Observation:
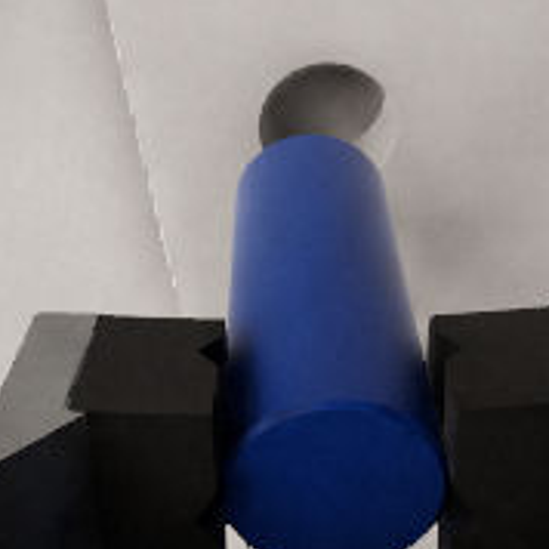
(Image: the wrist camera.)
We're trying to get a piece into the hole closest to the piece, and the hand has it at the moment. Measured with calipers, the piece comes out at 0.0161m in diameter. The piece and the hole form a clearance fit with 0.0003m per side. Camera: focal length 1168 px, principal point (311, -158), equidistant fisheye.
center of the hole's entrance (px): (328, 128)
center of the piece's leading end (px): (310, 201)
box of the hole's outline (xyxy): [259, 63, 395, 189]
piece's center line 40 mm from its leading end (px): (329, 421)
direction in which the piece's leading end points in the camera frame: [-0.04, -0.13, 0.99]
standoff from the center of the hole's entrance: 2.1 cm
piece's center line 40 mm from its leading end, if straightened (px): (329, 416)
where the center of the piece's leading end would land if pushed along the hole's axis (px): (304, 131)
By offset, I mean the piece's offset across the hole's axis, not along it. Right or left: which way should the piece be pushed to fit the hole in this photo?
It should be pushed to the right.
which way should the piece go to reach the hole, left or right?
right
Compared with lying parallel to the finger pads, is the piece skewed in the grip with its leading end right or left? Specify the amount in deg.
left, 1°
